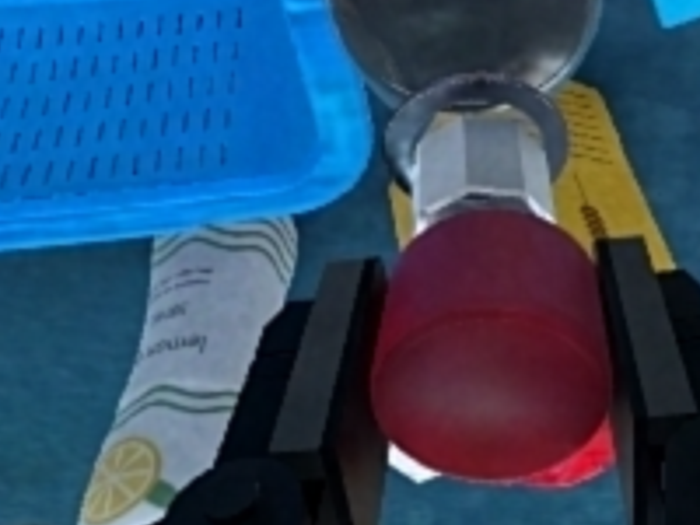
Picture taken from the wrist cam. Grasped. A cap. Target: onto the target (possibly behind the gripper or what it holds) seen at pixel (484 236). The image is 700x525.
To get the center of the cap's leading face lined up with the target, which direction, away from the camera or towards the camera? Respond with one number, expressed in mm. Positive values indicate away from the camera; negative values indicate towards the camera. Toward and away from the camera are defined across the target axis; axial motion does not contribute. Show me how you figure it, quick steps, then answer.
Leading end at [495, 298], target at [484, 236]
Gap along the axis ≈ 22.7 mm
Pushed straight on, it lands at [486, 186]
Its miss has a component of 50.4 px towards the camera
Scale that way ≈ 4.29 px/mm
Offset = 50.4 / 4.29 = 11.7 mm
Answer: 11.7
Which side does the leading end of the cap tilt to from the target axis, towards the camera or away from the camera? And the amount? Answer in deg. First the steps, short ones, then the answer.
If it were straight, the cap would be seen about 51° from end-on
It's seen about 37° from end-on
Its tail end leans 51 - 37 = 14° towards the camera, so its leading end points away from the camera
Answer: 14 degrees away
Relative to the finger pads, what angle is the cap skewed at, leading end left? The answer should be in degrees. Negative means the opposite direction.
-1
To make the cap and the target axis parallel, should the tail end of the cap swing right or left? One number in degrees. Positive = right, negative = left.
4
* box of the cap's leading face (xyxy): [387, 208, 599, 378]
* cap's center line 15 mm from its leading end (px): [493, 370]
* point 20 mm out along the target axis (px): [491, 333]
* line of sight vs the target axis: 47 degrees
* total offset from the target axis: 11.8 mm
